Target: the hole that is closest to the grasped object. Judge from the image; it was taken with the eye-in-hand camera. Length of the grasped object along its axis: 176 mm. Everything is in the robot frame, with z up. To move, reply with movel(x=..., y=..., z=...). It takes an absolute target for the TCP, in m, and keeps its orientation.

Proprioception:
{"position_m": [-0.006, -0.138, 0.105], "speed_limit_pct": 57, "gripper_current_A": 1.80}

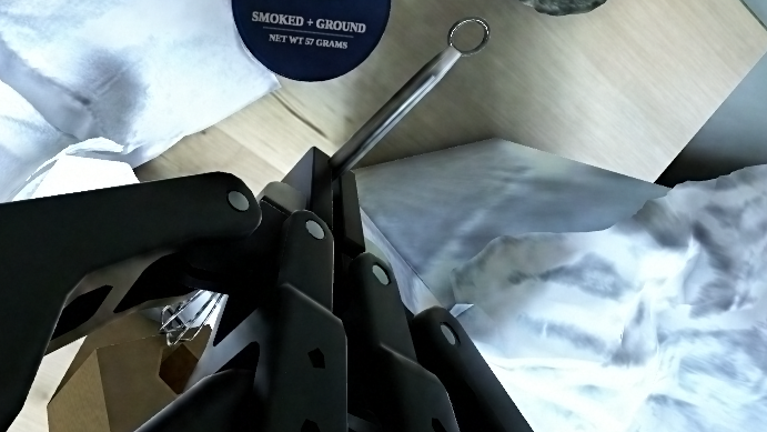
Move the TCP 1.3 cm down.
movel(x=-0.006, y=-0.138, z=0.092)
